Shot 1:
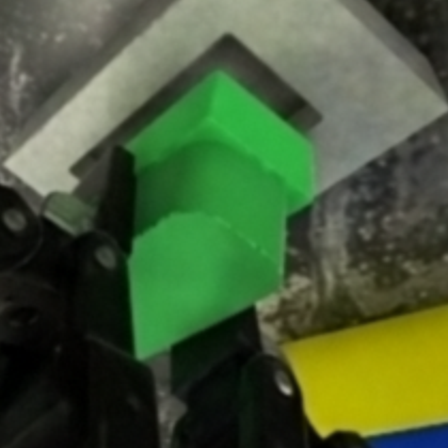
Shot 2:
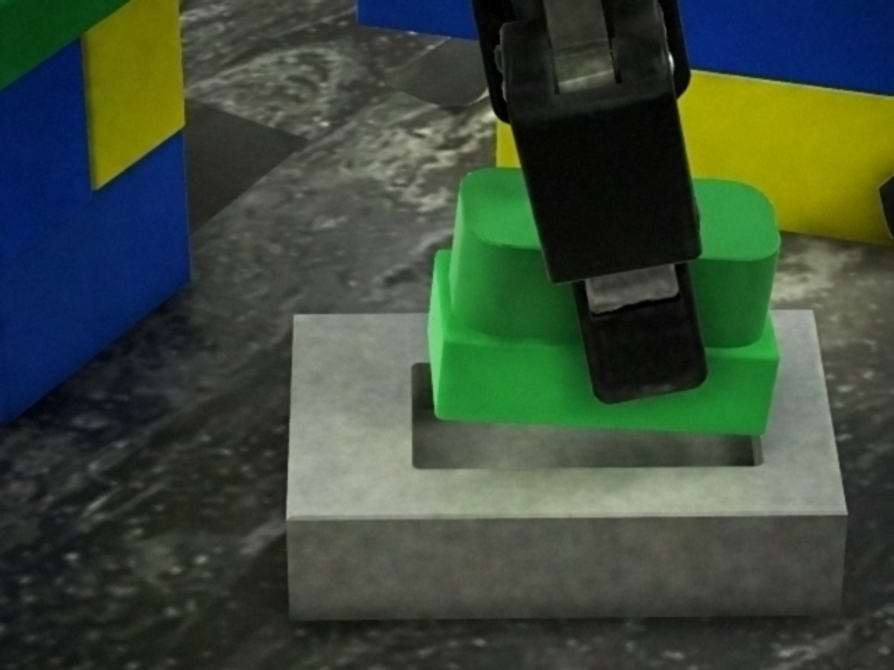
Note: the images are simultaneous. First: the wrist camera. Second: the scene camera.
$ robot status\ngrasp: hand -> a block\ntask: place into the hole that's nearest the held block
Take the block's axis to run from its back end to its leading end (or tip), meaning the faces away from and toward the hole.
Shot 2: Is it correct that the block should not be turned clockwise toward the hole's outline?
No
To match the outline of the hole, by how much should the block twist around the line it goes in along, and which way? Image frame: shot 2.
Clockwise, 2°.
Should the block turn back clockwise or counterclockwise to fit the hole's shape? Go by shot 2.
clockwise
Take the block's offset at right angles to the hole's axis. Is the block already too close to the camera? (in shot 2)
No
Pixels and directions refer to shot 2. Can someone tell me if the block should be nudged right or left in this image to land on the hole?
It should be nudged left.
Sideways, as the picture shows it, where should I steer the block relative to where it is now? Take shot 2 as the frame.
Further left
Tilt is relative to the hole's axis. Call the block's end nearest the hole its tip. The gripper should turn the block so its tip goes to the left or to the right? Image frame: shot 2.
So the tip goes to the right.
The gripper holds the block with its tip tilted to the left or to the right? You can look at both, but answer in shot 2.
The tip is tilted to the left.
